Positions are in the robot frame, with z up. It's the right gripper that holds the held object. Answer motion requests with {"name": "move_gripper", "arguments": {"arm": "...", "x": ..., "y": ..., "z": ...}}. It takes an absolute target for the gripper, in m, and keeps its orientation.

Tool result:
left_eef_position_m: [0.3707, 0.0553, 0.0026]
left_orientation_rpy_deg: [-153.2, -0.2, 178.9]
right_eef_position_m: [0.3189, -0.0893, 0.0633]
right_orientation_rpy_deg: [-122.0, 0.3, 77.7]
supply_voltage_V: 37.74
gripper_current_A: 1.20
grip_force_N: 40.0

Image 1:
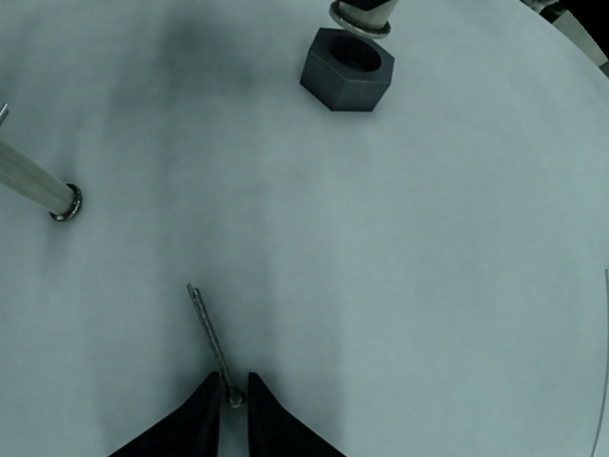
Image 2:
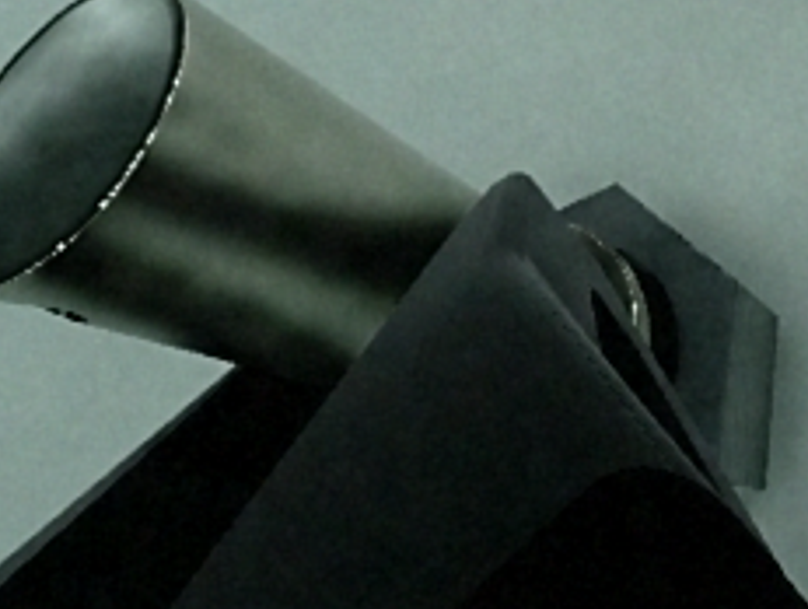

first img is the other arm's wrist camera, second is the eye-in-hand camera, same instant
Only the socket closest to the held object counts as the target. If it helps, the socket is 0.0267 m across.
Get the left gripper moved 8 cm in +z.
{"name": "move_gripper", "arguments": {"arm": "left", "x": 0.3707, "y": 0.0553, "z": 0.0826}}

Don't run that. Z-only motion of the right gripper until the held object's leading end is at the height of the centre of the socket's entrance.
{"name": "move_gripper", "arguments": {"arm": "right", "x": 0.3189, "y": -0.0893, "z": 0.0427}}

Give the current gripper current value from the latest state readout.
1.20 A
